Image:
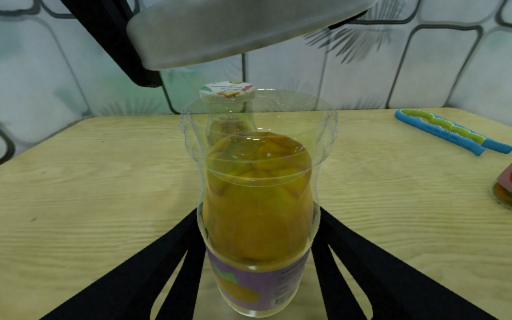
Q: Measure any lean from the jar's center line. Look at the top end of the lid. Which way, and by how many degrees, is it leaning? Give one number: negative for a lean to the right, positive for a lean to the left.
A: +13.3°

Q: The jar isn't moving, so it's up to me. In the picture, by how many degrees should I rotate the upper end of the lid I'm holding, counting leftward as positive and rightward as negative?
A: -13.3°

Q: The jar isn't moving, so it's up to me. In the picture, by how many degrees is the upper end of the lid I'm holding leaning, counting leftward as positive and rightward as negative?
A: 13.3°

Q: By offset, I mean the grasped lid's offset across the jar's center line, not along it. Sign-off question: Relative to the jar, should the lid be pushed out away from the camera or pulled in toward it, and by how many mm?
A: Out away from the camera, 2 mm

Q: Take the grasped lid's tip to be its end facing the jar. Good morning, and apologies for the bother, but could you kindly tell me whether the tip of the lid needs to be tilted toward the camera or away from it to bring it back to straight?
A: Toward

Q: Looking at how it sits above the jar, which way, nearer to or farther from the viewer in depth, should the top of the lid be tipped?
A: Away from the viewer

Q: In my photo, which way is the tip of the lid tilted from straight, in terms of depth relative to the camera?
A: Away from the camera

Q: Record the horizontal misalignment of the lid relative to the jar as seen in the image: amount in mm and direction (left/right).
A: 2 mm left

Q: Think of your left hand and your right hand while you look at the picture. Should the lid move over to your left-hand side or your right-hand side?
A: It should move over to the right-hand side.

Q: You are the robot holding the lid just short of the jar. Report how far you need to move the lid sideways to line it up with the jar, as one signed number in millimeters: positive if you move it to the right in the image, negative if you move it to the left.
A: +2 mm
